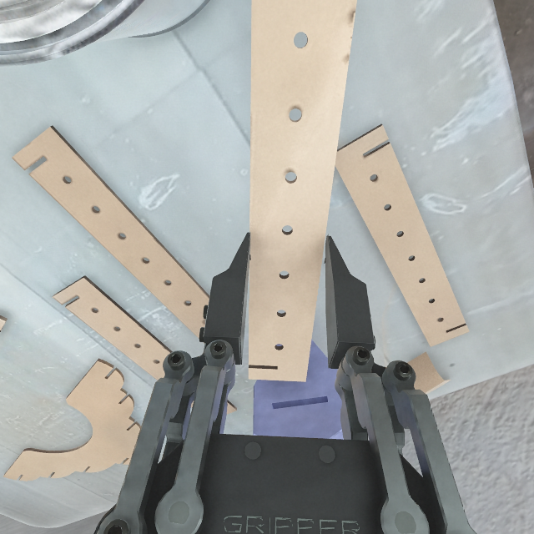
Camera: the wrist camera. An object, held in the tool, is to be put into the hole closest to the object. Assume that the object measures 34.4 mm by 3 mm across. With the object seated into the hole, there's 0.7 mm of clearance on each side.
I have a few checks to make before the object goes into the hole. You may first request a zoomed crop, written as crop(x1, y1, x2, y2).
crop(140, 220, 390, 470)
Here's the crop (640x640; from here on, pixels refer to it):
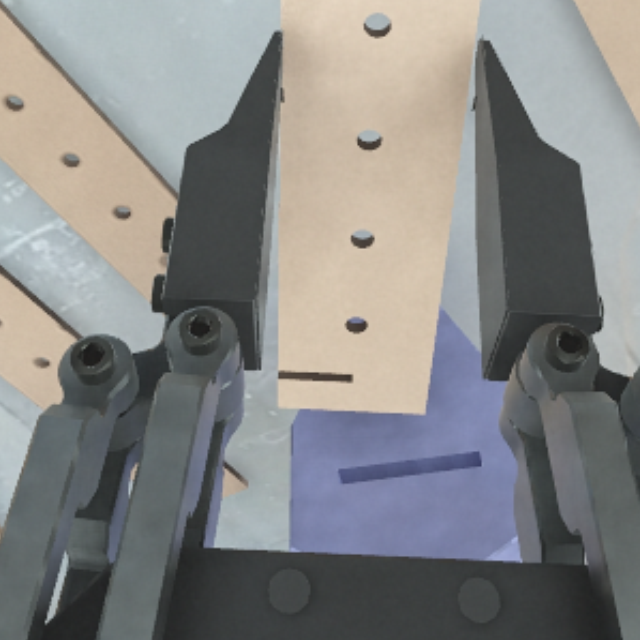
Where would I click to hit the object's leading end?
(351, 405)
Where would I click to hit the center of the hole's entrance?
(409, 467)
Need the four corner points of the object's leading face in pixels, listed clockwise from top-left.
(278, 397), (424, 404), (424, 414), (277, 407)
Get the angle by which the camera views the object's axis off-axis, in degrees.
40.4
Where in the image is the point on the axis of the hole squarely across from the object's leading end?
(395, 404)
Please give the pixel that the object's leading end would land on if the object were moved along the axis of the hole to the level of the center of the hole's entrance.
(367, 469)
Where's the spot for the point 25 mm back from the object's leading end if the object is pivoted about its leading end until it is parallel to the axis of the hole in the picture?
(333, 333)
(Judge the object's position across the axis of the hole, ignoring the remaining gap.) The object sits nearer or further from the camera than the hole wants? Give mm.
Further, 2 mm.
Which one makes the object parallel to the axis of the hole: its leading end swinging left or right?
right
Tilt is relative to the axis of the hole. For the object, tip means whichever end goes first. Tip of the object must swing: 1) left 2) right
2
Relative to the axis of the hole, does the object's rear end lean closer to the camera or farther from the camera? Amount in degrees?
0.5° farther
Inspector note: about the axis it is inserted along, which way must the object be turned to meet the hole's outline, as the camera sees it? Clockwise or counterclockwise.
counterclockwise
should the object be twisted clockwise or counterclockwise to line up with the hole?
counterclockwise
